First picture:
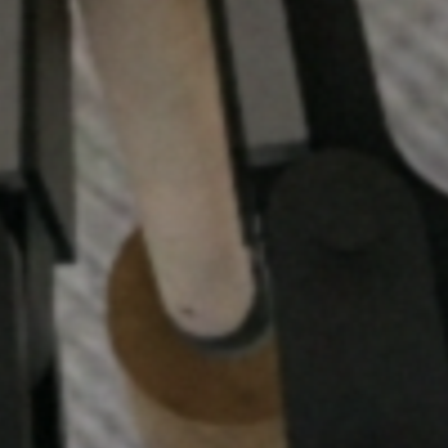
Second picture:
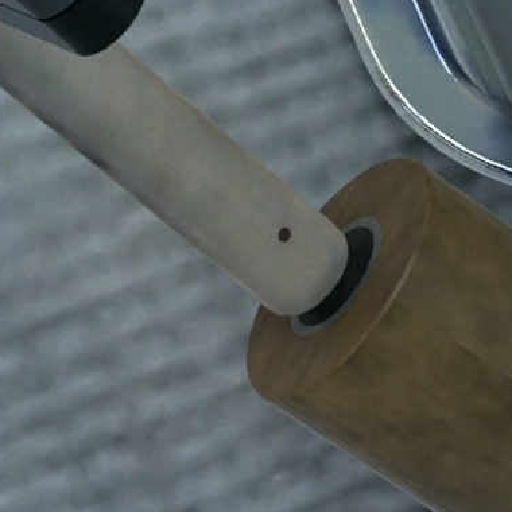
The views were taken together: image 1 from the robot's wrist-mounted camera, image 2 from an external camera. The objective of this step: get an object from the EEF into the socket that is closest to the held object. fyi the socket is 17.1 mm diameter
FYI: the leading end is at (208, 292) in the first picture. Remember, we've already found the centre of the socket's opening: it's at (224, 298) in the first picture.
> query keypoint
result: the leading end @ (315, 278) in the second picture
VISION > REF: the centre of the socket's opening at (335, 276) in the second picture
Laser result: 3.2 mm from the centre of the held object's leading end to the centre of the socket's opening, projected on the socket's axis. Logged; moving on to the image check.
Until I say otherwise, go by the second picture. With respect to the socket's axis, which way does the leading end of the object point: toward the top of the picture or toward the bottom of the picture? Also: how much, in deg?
down, 5°
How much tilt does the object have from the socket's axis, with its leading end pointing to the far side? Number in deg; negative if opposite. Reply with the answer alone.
7
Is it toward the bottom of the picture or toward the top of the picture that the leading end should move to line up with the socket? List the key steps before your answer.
Leading end at (315, 278), socket at (335, 276)
Gap along the axis ≈ 3.2 mm
Pushed straight in, it lands at (332, 289)
Its miss has a component of 12.9 px toward the bottom of the picture
Scale that way ≈ 6.84 px/mm
Offset = 12.9 / 6.84 = 1.9 mm
So: up
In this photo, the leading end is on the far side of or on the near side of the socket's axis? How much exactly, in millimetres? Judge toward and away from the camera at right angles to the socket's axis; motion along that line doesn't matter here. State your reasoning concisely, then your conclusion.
The second picture: leading end at (315, 278), socket at (335, 276)
The first picture: leading end at (208, 292), socket at (224, 298)
Let g be the gap along the axis, d the offset away from the second picture's camera, and s the offset downward in the second picture
s ≈ 1.9 mm
In the second picture it looks 2.2 mm out along the axis: 0.92 g + 0.4 d = 2.2
In the first picture it looks -2.5 mm across the axis (right is positive): 0.63 d - 0.78 s = -2.5
Solving: g = 3.1 mm, d = -1.6 mm
So: near side, 1.6 mm
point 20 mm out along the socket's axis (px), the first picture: (213, 236)
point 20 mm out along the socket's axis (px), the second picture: (230, 205)
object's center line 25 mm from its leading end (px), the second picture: (199, 181)
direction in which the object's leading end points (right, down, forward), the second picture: [0.66, 0.56, 0.49]
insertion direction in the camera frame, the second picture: [0.76, 0.52, 0.39]
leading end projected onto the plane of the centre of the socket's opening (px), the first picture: (210, 301)
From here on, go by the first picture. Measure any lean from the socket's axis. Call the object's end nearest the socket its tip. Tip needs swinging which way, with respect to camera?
Toward the camera.
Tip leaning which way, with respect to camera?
Away from the camera.
